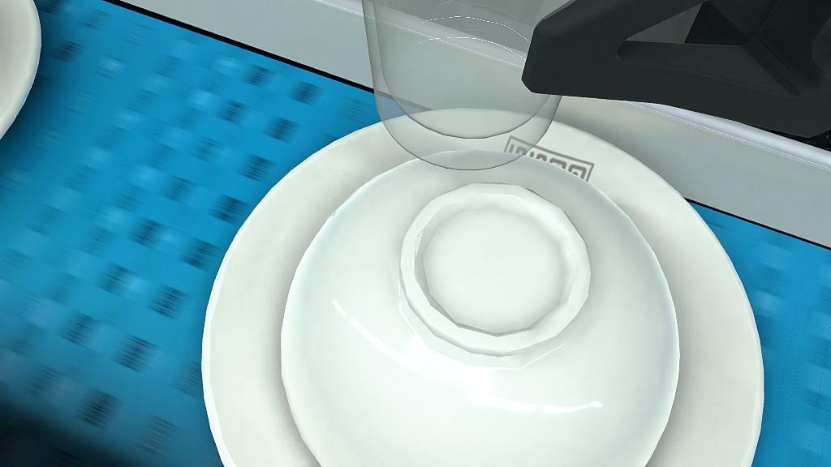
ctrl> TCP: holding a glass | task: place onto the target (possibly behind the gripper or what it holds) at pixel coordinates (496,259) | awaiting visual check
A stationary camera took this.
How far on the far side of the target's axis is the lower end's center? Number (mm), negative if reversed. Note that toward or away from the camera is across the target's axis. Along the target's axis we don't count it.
26
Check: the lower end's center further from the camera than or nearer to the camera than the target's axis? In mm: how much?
26 mm further
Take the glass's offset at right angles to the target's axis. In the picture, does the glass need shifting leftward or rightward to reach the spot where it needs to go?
It needs shifting rightward.
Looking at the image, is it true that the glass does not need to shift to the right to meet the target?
No
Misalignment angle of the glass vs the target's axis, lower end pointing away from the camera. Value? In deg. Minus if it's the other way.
1
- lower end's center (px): (464, 102)
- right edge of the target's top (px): (593, 276)
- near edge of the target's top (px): (482, 350)
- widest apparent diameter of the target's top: 193 px
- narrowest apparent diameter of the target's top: 169 px
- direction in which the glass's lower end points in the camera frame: [-0.02, 0.48, 0.87]
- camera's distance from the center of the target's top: 17.6 cm
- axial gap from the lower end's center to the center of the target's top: 24 mm
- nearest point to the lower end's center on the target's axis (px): (508, 207)
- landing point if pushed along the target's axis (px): (457, 162)
